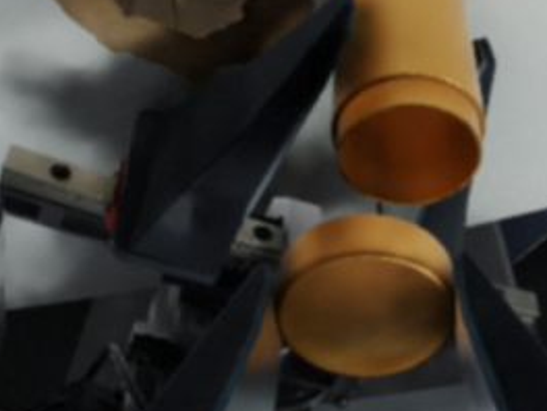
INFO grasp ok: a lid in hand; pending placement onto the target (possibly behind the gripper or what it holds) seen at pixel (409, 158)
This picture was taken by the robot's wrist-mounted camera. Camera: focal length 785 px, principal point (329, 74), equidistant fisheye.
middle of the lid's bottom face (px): (365, 282)
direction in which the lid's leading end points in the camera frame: [0.04, -0.47, 0.88]
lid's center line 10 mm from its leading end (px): (365, 320)
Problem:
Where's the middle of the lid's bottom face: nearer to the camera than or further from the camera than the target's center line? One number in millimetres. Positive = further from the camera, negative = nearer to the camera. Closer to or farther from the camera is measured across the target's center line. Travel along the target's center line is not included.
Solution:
4.8
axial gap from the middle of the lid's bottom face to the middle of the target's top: 27.7 mm
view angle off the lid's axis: 43 degrees
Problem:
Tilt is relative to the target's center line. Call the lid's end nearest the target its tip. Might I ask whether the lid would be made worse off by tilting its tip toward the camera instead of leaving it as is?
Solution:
No
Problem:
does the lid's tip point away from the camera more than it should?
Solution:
yes
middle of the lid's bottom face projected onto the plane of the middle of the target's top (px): (366, 174)
